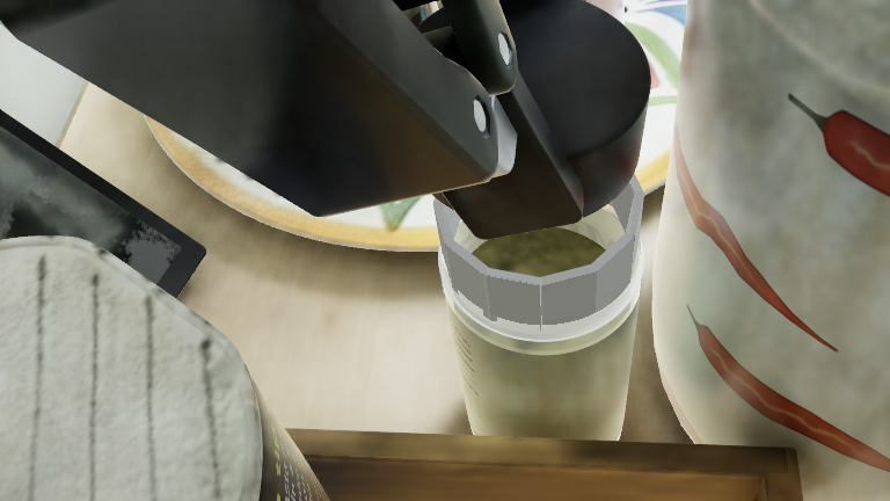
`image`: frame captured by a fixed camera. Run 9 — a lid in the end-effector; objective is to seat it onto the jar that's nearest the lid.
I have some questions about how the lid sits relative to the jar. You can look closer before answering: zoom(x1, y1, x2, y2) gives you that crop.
zoom(260, 0, 720, 460)
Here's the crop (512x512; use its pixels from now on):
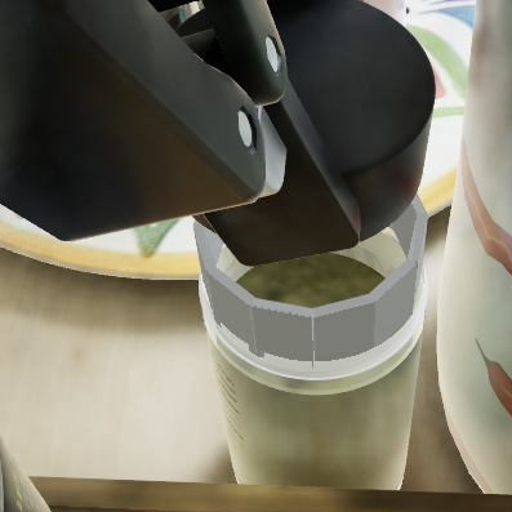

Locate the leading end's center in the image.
(290, 151)

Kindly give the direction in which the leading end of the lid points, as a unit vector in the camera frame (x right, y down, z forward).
[0.04, 0.59, 0.81]

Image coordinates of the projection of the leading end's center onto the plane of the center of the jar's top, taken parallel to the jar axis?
(292, 175)

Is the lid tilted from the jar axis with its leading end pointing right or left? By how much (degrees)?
Left, 4.1°

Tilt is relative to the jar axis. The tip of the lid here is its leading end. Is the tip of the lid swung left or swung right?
It's swung left.

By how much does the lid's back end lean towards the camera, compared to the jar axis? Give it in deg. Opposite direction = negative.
-0.8

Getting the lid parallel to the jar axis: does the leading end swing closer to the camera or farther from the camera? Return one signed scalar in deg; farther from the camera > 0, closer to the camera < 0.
0.8

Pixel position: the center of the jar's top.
(309, 218)

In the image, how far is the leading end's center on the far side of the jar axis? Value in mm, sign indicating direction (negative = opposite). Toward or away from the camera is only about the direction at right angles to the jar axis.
11.0

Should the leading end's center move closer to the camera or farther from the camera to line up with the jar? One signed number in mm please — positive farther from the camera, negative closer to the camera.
-11.0

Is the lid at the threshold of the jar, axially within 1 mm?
No
